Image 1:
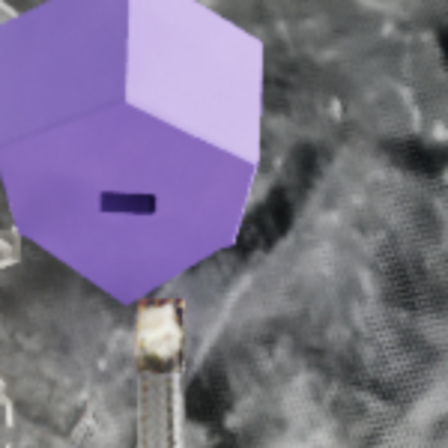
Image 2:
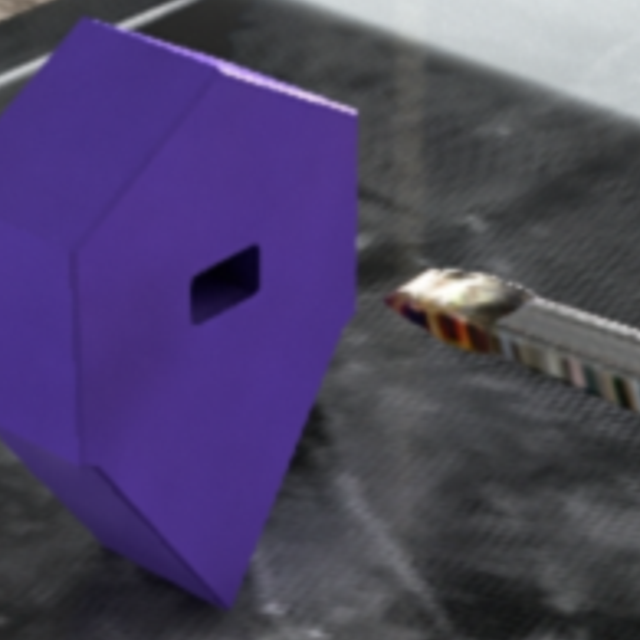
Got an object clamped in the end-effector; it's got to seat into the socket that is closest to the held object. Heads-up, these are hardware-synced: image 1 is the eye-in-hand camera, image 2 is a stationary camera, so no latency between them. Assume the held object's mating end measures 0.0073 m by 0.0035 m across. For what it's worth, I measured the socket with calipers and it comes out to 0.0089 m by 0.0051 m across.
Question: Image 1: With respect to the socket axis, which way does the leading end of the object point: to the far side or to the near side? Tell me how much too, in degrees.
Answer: Far side, 1°

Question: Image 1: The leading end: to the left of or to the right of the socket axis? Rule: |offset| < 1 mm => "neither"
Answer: Right

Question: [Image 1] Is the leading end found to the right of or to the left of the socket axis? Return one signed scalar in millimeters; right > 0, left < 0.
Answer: 5.5

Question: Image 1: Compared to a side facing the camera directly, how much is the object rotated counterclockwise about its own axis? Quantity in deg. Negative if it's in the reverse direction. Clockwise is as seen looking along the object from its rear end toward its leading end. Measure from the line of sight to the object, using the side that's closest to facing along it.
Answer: -1

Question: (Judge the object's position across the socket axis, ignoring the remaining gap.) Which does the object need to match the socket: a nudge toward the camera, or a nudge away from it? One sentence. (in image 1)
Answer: It needs a nudge away from the camera.

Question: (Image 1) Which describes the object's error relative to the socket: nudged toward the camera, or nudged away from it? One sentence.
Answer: It's nudged toward the camera.
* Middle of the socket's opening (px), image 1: x=126, y=203
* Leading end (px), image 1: x=161, y=299
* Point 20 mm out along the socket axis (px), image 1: x=121, y=337
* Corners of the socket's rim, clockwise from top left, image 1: x=95, y=191, x=156, y=194, x=155, y=214, x=96, y=211
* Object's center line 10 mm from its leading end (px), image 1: x=161, y=368
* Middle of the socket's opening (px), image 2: x=225, y=284
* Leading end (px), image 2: x=406, y=286
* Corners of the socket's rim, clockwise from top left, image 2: x=189, y=277, x=260, y=240, x=260, y=291, x=191, y=329
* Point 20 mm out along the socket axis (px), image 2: x=403, y=362
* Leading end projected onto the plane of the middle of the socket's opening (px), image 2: x=268, y=228
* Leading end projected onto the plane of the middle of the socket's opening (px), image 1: x=164, y=191

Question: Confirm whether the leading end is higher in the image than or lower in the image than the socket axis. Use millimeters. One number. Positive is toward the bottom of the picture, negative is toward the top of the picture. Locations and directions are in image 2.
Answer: -5.9

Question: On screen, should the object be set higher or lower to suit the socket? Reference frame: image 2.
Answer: lower

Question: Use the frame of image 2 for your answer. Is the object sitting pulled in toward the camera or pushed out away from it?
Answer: Pushed out away from the camera, 2.5 mm.

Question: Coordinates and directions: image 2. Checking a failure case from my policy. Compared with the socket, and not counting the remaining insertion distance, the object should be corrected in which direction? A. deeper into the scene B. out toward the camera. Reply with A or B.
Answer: B
